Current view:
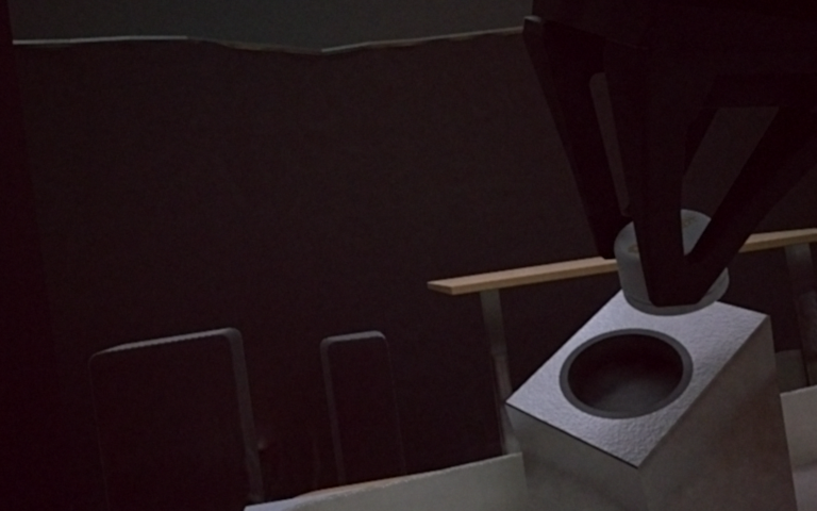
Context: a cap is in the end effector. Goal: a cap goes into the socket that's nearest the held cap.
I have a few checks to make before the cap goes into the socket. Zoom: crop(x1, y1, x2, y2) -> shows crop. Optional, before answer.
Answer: crop(477, 171, 817, 511)
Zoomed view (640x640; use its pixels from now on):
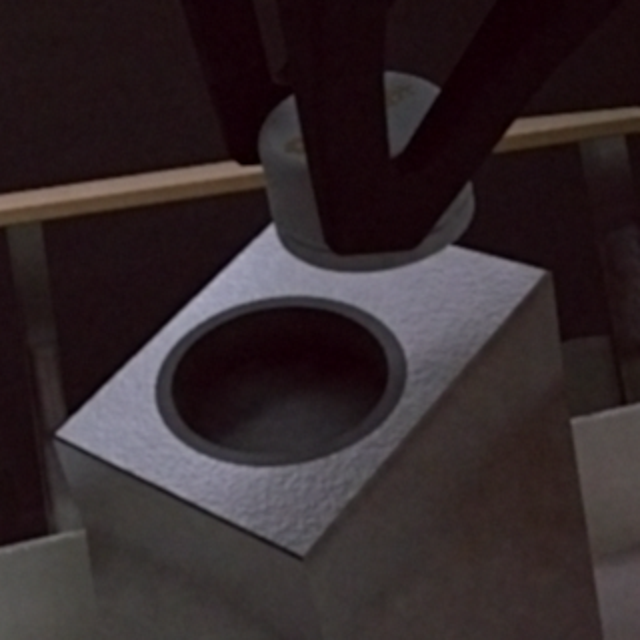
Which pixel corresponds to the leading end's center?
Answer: [372, 215]
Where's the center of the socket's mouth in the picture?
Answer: [276, 375]
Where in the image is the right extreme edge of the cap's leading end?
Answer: [472, 195]
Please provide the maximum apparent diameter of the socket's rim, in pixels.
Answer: 219 px
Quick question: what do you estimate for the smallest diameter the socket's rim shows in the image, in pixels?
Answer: 146 px
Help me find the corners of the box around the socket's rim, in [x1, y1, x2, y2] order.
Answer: [171, 306, 389, 454]
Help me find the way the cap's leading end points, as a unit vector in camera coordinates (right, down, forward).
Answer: [0.34, 0.82, 0.46]
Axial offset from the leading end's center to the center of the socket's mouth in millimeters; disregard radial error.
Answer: 22.4 mm
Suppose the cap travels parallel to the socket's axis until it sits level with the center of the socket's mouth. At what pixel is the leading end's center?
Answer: [392, 318]
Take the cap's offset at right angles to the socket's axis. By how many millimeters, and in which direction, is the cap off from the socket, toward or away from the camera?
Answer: 9.8 mm away from the camera
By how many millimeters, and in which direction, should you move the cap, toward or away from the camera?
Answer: 9.8 mm toward the camera
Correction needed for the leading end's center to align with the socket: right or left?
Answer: Left
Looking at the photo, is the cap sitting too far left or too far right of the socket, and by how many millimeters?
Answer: Too far right, 20.7 mm
